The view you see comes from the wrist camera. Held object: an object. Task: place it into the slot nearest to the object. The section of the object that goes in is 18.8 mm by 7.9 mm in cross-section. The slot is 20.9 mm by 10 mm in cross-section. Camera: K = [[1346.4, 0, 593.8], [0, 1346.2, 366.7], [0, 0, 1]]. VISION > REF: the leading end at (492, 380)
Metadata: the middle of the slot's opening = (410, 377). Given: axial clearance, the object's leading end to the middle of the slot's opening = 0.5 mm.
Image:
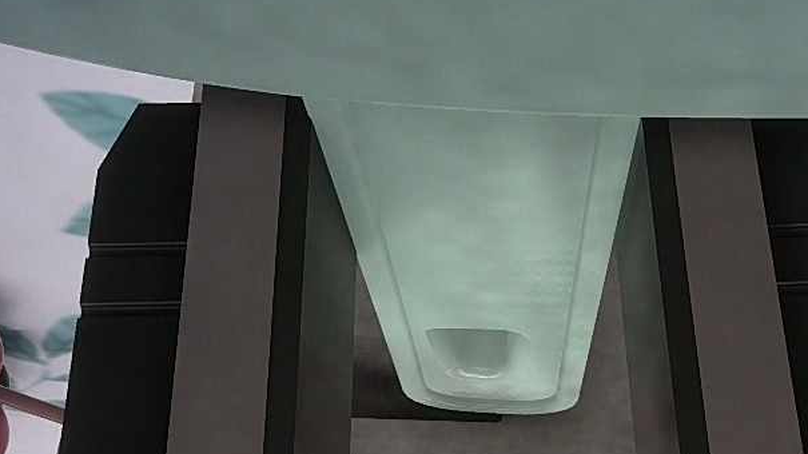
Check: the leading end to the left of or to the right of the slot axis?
right

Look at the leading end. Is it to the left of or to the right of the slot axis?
right

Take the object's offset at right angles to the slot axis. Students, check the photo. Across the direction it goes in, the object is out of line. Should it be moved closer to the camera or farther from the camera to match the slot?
Farther

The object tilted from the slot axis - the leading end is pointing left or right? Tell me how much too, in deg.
0°

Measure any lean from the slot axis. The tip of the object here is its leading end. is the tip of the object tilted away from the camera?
yes

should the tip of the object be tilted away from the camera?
no
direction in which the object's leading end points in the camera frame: [-0.08, 0.27, 0.96]
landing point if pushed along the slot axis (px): (492, 381)
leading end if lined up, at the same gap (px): (409, 376)
